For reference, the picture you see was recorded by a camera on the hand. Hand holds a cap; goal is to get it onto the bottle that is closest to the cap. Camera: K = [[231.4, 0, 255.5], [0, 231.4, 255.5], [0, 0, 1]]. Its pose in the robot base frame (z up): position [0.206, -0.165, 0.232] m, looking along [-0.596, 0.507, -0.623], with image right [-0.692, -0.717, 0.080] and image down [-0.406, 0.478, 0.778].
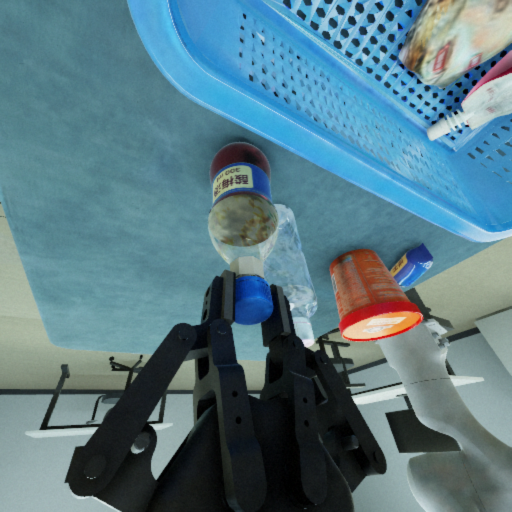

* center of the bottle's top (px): (247,283)
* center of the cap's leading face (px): (248,291)
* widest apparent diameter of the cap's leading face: 44 px
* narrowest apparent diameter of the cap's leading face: 29 px
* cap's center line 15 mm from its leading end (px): (250,309)
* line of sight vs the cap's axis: 48.9°
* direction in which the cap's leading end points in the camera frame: [-0.11, -0.64, 0.76]
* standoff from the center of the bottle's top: 0.0053 m
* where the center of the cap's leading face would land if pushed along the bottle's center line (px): (247,284)
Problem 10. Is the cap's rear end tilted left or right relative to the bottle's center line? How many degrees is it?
right, 2.2°
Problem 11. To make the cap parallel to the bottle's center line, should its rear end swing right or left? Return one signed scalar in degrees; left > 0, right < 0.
+2.2
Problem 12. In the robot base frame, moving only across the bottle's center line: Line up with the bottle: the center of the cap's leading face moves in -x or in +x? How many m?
+x, 0.0015 m
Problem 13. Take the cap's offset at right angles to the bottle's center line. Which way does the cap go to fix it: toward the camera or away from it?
Toward the camera, 2.1 mm.
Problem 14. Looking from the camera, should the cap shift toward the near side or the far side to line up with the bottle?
Near side
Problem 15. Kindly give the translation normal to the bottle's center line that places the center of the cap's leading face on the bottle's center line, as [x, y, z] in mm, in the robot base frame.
[1.5, -1.5, 0.0]
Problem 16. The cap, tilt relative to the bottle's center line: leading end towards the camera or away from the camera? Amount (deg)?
away, 11.1°
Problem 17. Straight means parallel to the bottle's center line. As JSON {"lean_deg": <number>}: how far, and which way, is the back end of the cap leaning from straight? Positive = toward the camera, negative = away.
{"lean_deg": 11.1}
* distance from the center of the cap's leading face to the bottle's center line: 0.0021 m
